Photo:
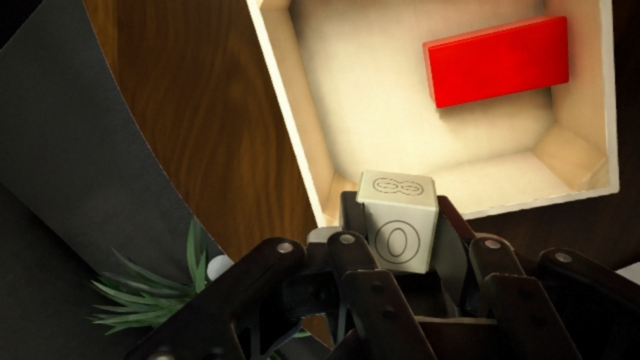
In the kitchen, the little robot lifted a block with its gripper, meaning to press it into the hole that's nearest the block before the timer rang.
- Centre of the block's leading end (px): (389, 249)
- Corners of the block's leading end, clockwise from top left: (356, 227), (424, 236), (428, 275), (350, 264)
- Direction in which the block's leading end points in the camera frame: [-0.05, 0.90, 0.43]
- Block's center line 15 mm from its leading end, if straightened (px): (384, 218)

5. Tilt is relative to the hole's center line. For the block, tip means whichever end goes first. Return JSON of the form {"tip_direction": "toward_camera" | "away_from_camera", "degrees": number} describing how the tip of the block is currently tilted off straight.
{"tip_direction": "away_from_camera", "degrees": 4.0}

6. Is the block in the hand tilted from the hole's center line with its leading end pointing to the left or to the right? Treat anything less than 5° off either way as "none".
Left

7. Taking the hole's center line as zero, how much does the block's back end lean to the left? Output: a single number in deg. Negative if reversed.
-14.9

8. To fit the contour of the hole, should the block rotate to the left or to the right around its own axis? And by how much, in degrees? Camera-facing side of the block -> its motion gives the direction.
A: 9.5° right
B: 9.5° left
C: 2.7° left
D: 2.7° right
D

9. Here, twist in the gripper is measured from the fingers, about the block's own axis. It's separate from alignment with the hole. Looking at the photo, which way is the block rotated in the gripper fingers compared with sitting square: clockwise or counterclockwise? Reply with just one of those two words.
clockwise

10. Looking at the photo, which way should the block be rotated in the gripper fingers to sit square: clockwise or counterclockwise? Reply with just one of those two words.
counterclockwise

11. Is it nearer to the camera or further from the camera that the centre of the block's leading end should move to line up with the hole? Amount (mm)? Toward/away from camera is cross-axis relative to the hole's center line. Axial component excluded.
1 mm nearer
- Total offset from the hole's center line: 3 mm
